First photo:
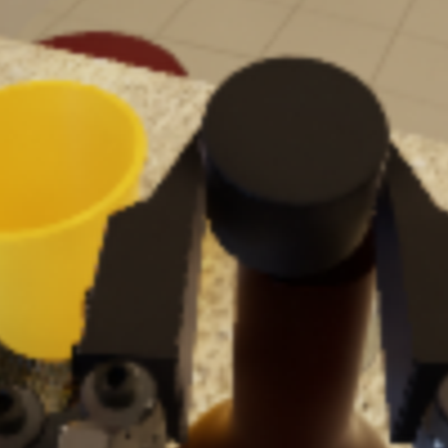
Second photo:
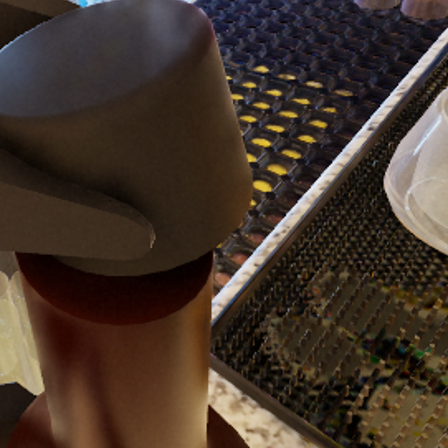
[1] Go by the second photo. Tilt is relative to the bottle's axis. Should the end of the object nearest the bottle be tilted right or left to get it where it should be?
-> left
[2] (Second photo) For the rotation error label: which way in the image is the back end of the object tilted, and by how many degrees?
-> Left, 13°
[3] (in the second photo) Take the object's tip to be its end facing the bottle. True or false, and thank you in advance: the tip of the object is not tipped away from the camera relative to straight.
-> True
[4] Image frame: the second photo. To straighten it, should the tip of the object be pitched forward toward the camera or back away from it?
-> The tip should be pitched back away from the camera.
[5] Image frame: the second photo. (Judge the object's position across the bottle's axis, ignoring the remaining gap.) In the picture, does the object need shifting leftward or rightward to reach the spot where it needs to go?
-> It needs shifting leftward.
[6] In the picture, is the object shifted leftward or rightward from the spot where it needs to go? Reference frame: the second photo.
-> It's shifted rightward.
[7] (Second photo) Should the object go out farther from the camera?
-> No
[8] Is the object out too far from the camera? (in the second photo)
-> Yes
